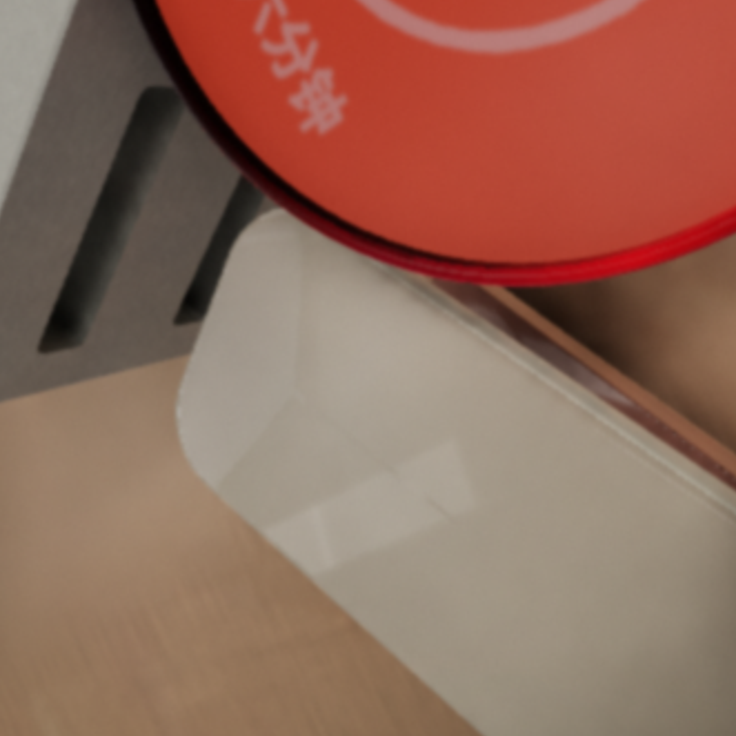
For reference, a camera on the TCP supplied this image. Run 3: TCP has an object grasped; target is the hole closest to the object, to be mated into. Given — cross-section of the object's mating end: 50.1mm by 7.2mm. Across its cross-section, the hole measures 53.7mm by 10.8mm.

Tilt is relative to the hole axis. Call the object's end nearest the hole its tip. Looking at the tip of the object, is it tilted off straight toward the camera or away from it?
Away
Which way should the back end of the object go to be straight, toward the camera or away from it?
Away from the camera, by 10°.
